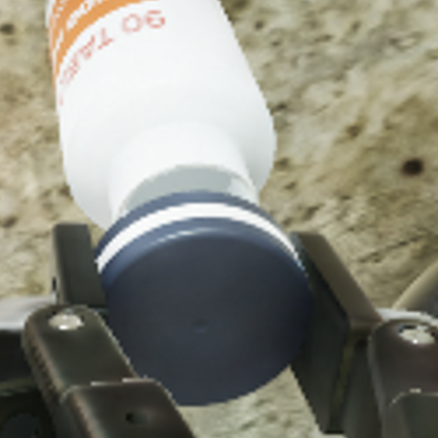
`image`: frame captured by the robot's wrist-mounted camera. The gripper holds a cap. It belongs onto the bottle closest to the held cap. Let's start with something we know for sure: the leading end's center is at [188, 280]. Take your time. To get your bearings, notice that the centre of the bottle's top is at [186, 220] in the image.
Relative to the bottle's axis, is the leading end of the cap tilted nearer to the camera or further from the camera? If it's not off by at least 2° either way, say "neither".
further
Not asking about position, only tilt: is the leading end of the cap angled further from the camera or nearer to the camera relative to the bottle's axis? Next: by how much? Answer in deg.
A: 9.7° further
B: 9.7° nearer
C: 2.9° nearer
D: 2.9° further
A
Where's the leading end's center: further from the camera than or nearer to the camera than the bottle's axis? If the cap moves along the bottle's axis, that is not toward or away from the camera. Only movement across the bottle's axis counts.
nearer
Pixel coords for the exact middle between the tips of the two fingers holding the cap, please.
[183, 272]
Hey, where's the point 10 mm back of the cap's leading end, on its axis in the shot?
[197, 311]
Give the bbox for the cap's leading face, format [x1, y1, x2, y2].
[85, 189, 295, 361]
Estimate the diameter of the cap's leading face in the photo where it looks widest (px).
212
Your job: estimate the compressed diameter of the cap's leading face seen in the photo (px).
170
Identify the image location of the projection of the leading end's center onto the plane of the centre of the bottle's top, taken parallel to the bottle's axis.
[165, 189]
